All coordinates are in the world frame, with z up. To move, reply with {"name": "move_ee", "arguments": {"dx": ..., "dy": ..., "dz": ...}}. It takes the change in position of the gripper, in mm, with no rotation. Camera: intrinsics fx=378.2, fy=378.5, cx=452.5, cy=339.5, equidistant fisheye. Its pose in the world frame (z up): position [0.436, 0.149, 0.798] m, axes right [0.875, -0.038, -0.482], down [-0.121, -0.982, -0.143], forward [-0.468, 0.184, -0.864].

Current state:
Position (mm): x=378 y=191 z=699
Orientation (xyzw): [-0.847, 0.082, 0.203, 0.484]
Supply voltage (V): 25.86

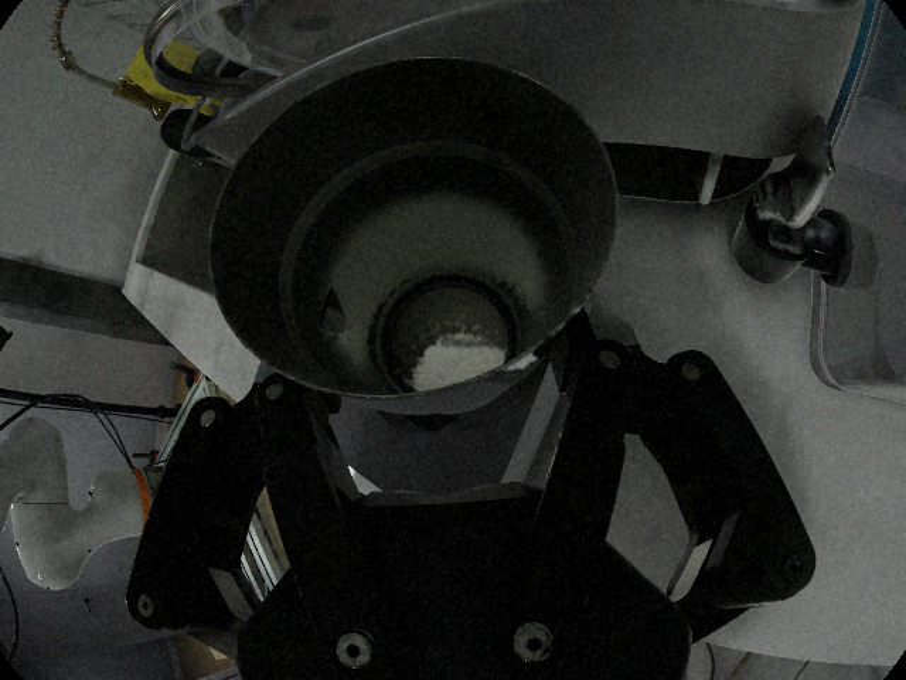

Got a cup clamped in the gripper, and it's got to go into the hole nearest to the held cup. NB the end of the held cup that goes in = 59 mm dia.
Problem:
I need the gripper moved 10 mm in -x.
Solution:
{"name": "move_ee", "arguments": {"dx": -10, "dy": 0, "dz": 0}}
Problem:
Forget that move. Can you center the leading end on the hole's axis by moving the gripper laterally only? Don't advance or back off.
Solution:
{"name": "move_ee", "arguments": {"dx": -24, "dy": -7, "dz": 0}}
